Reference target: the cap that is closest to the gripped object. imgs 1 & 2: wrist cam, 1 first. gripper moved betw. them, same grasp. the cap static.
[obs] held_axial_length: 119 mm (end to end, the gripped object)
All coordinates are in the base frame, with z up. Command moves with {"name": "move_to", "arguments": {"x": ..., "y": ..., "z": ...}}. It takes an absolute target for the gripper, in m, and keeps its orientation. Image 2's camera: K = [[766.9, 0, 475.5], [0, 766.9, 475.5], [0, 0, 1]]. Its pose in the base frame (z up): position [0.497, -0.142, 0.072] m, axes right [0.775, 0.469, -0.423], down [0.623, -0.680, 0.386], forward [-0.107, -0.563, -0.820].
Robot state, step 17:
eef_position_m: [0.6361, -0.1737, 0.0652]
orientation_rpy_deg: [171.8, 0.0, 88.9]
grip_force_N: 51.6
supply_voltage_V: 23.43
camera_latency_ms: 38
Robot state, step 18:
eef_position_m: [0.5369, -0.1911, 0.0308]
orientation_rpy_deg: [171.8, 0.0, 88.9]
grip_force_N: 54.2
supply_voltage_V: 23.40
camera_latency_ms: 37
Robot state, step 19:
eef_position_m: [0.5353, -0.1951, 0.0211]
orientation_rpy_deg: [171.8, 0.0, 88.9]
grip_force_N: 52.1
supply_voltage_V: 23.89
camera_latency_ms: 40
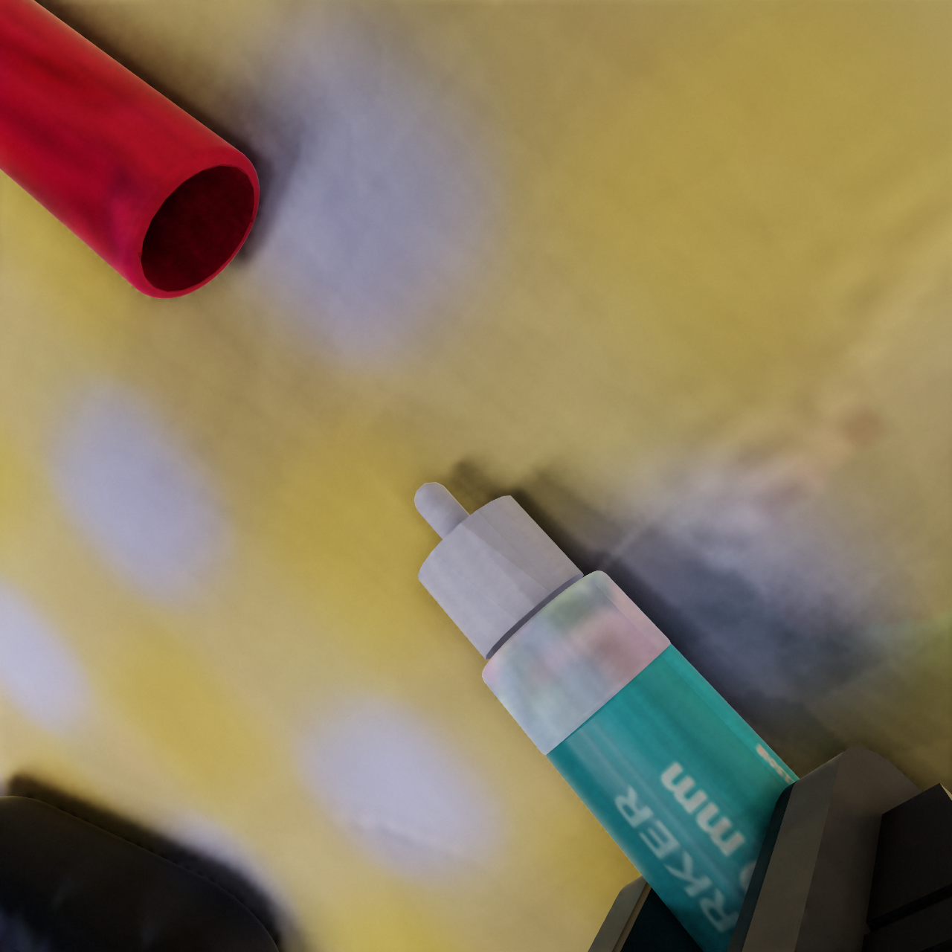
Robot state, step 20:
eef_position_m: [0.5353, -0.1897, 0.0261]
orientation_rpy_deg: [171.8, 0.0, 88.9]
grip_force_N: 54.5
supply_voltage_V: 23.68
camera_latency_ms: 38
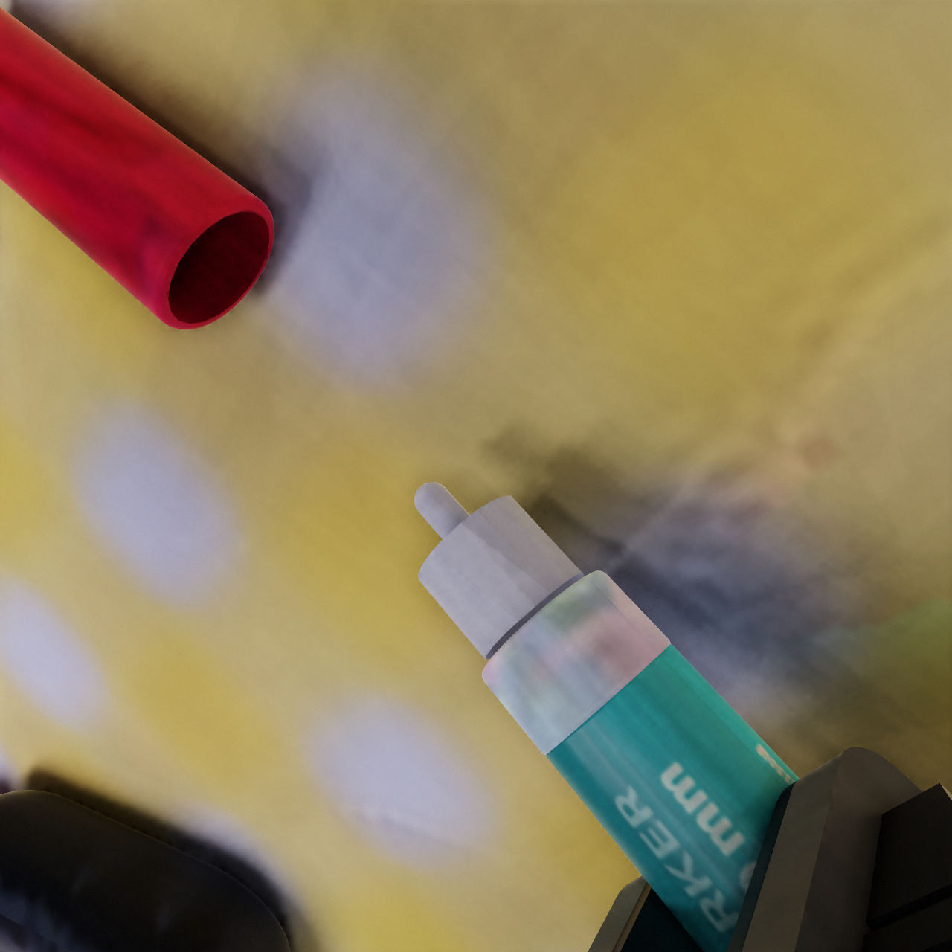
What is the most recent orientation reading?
[171.8, 0.0, 88.9]
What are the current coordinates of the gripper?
[0.5353, -0.1897, 0.0261]
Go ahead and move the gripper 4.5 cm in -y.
{"name": "move_to", "arguments": {"x": 0.5353, "y": -0.2347, "z": 0.0261}}
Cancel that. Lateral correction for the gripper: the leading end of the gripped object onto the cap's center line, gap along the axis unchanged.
{"name": "move_to", "arguments": {"x": 0.5353, "y": -0.1850, "z": 0.0249}}
